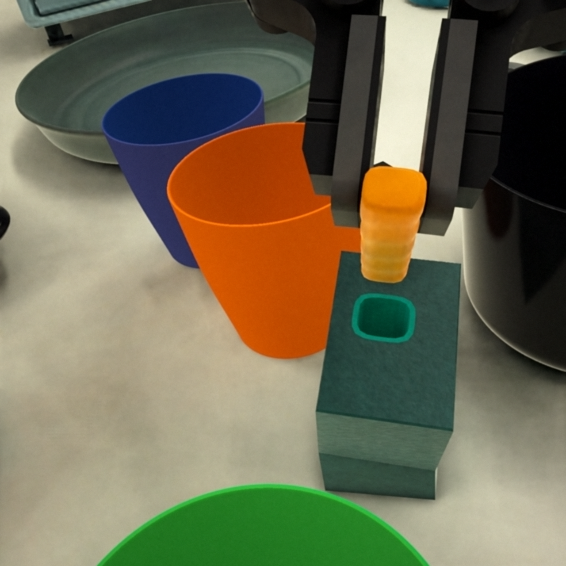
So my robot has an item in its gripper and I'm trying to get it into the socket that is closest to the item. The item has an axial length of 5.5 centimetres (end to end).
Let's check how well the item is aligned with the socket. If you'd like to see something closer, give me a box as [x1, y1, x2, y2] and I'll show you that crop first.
[180, 60, 480, 360]
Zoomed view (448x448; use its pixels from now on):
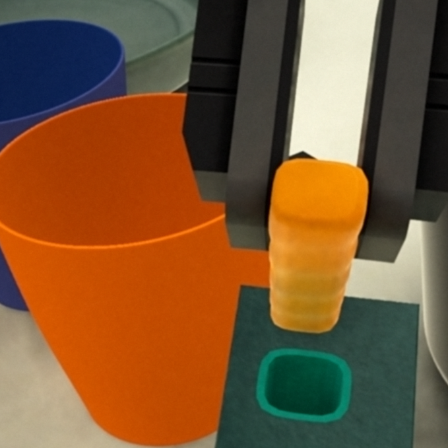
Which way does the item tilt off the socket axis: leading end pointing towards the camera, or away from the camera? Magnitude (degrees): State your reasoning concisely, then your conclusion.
If it were straight, the item would be seen about 33° from end-on
It's seen about 15° from end-on
Its rear end leans 33 - 15 = 18° towards the camera, so its leading end points away from the camera
So: 18° away
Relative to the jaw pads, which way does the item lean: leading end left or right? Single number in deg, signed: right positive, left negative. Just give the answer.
0
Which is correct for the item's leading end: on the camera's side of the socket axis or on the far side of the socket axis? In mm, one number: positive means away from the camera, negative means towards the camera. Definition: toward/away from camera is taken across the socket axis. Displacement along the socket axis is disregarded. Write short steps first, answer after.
Leading end at (304, 307), socket at (303, 384)
Gap along the axis ≈ 34.3 mm
Pushed straight in, it lands at (293, 400)
Its miss has a component of 17.6 px towards the camera
Scale that way ≈ 4.38 px/mm
Offset = 17.6 / 4.38 = 4.0 mm
So: -4.0
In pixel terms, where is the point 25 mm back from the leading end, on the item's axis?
(309, 264)
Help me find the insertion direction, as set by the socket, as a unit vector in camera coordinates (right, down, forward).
[0.07, 0.52, 0.85]
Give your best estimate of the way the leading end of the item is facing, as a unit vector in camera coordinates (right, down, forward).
[0.12, 0.23, 0.97]
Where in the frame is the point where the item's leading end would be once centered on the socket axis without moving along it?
(316, 289)
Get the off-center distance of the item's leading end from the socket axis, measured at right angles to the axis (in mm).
4.4
